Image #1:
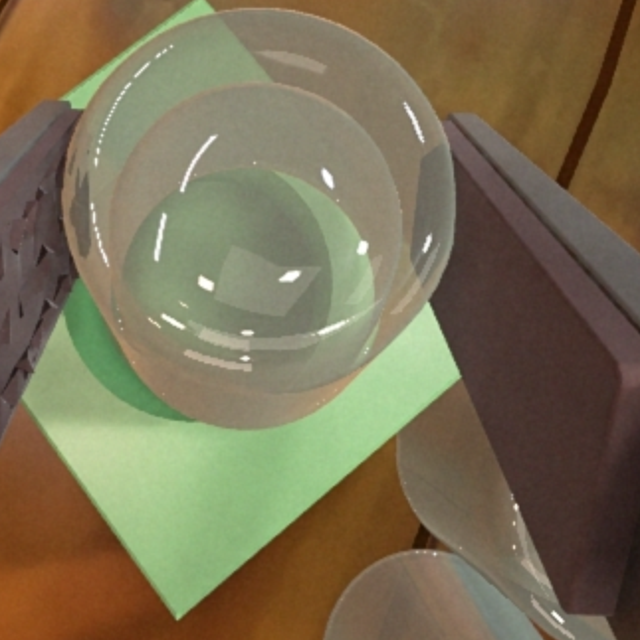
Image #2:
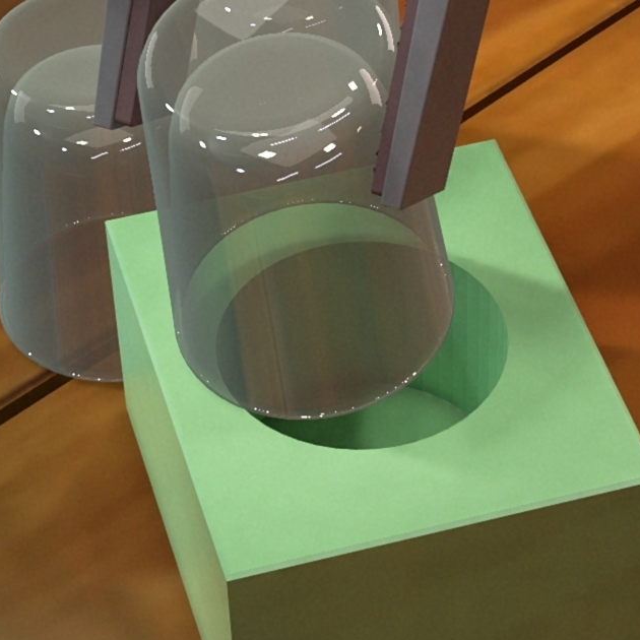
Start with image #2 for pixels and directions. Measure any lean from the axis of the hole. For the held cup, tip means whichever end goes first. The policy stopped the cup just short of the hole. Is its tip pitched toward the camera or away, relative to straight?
Its tip is pitched away from the camera.

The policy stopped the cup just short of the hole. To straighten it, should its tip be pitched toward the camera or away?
Its tip should be pitched toward the camera.

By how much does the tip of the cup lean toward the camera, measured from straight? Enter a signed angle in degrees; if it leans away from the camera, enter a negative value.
-7°

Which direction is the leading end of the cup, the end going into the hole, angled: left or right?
right

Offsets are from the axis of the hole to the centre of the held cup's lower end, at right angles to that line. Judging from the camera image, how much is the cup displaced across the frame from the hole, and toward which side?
8 mm toward the left

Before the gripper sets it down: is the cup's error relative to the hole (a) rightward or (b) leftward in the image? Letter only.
b

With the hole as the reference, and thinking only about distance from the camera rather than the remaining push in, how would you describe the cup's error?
Further from the camera than the target

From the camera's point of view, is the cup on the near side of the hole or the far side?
The far side.
